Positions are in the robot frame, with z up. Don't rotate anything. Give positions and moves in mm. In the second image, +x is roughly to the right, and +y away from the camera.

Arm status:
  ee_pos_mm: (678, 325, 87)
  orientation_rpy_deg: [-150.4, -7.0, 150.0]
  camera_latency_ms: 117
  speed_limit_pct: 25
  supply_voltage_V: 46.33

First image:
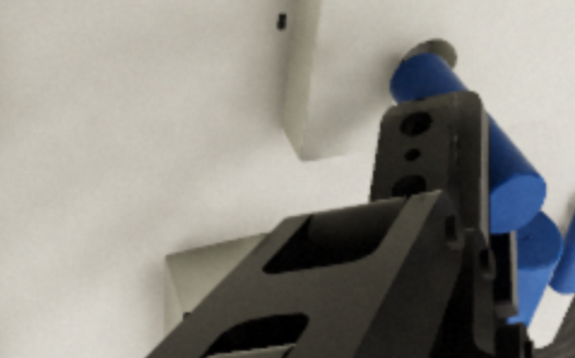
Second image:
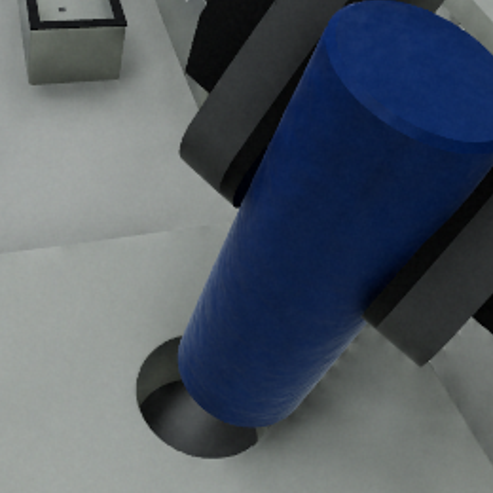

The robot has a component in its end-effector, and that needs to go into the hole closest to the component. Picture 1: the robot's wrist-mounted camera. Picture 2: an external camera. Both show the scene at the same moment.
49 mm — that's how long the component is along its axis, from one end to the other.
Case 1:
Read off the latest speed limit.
25%
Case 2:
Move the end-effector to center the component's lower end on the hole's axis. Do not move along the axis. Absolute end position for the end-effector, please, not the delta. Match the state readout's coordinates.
(675, 322, 87)
